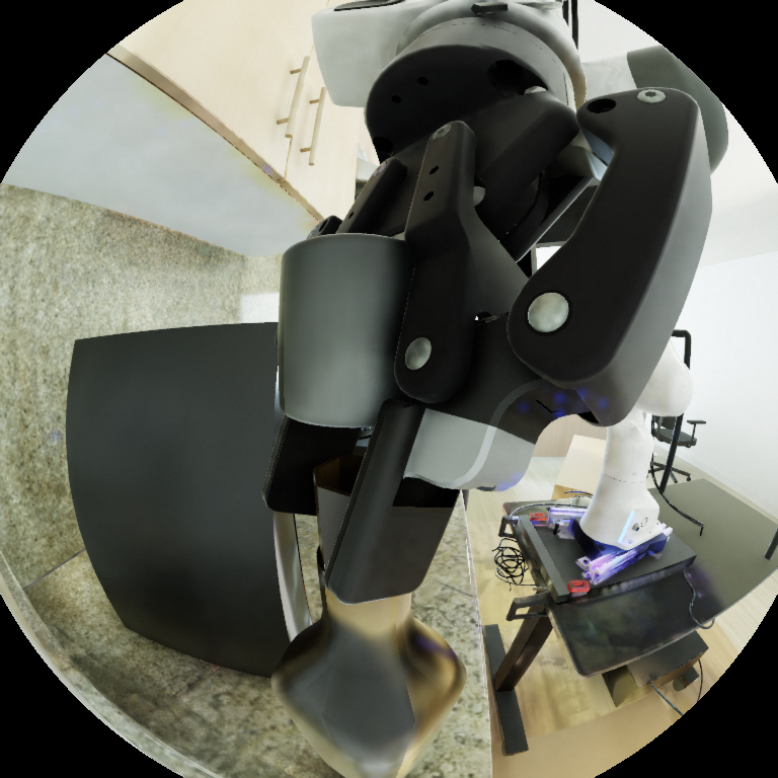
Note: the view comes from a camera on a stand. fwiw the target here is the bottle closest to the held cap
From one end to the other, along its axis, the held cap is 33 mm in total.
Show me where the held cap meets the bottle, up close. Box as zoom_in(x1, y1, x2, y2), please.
zoom_in(170, 150, 620, 600)
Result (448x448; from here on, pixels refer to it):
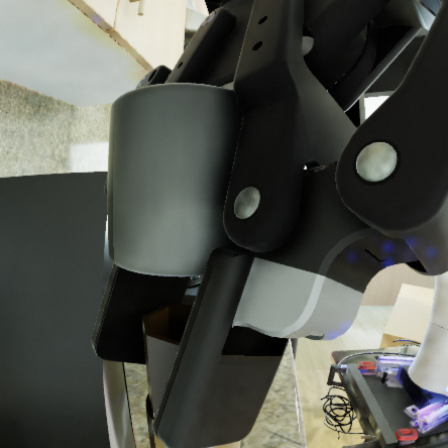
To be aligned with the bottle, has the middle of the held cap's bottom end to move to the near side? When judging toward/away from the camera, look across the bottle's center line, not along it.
no
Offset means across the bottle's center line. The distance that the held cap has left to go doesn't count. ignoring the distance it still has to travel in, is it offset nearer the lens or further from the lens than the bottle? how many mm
nearer the lens, 3.6 mm
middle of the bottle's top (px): [192, 321]
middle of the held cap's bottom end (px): [181, 258]
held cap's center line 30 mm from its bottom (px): [184, 118]
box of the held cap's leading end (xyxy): [109, 246, 252, 279]
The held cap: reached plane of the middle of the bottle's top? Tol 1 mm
no
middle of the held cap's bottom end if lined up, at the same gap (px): [192, 255]
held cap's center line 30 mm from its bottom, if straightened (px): [183, 118]
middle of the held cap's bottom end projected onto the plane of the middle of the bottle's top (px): [182, 327]
